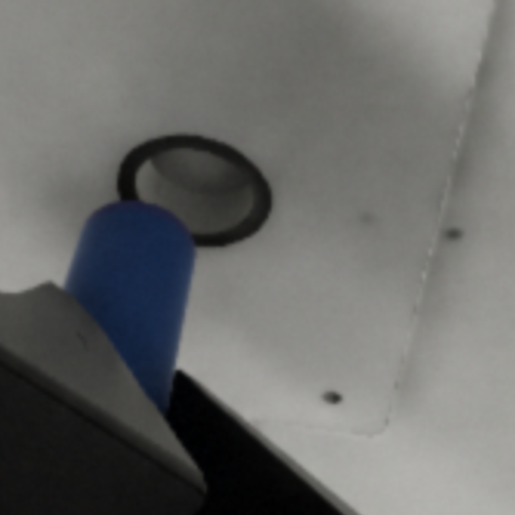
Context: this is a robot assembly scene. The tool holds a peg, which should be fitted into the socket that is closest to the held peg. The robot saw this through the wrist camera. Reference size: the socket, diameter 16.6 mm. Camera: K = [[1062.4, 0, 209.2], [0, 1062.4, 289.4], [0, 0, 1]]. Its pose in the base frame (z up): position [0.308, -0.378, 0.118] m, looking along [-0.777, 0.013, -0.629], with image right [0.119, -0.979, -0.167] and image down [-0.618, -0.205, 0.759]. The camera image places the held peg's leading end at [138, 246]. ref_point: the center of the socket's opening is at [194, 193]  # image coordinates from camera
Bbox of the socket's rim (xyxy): [134, 148, 253, 235]
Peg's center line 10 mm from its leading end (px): [125, 293]
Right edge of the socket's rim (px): [252, 209]
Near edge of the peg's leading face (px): [149, 200]
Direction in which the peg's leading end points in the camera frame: [0.11, -0.64, 0.76]
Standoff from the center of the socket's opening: 8.4 mm
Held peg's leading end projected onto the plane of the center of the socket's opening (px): [150, 202]
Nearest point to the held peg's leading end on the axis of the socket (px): [182, 238]
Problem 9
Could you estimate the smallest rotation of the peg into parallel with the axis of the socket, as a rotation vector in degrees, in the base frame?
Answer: [-2, -10, 0]
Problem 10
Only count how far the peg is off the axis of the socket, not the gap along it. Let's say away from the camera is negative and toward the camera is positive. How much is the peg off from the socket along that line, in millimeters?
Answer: -4.0 mm
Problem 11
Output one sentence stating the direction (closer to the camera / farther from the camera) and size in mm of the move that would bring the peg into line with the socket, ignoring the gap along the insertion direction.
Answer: Move it 4.0 mm closer to the camera.
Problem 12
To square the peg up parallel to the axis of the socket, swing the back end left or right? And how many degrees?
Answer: 1 degree left
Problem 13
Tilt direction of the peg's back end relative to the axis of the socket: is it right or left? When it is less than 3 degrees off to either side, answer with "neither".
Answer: neither
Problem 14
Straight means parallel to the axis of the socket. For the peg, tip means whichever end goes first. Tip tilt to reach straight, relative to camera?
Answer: 10° toward the camera.
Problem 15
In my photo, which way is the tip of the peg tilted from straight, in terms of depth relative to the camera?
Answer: Away from the camera
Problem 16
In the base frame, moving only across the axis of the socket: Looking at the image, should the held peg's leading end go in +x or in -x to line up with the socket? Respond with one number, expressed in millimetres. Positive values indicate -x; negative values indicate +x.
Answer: -3.5
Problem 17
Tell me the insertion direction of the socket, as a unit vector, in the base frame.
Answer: [0.00, 0.00, -1.00]
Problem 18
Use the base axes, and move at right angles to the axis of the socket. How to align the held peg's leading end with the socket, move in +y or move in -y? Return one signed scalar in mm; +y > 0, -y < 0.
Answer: -5.8
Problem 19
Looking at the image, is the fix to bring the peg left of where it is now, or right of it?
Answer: The fix is to bring it right.
